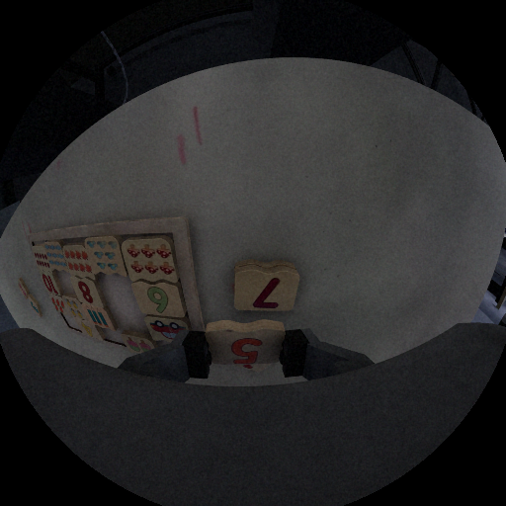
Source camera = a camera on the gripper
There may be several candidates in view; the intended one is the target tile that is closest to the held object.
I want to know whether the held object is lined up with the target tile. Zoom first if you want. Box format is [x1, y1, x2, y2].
[150, 210, 330, 390]
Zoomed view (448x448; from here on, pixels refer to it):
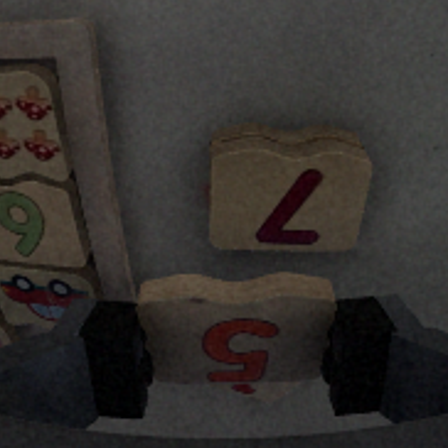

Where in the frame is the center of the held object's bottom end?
(236, 323)

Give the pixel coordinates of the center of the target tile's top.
(289, 204)

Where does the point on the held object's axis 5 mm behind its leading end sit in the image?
(237, 342)

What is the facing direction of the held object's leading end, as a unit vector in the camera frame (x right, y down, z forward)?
[-0.05, -0.38, 0.92]

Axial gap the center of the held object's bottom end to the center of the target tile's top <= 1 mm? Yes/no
no

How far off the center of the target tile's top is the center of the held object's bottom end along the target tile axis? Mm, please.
24.5 mm

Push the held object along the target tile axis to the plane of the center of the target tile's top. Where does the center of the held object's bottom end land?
(237, 244)

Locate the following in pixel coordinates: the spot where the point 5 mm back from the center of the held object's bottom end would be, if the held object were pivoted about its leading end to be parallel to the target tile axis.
(236, 342)

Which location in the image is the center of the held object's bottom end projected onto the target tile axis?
(300, 281)

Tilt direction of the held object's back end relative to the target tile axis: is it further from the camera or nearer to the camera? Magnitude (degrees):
nearer, 1°

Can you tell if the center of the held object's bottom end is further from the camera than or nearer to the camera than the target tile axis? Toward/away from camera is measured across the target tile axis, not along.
further

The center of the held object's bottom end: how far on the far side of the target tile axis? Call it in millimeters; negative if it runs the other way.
11.0

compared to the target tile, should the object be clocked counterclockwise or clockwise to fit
clockwise

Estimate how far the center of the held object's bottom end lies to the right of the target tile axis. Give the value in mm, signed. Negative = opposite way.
-12.5

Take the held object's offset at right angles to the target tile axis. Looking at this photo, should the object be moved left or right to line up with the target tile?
It should be moved right.
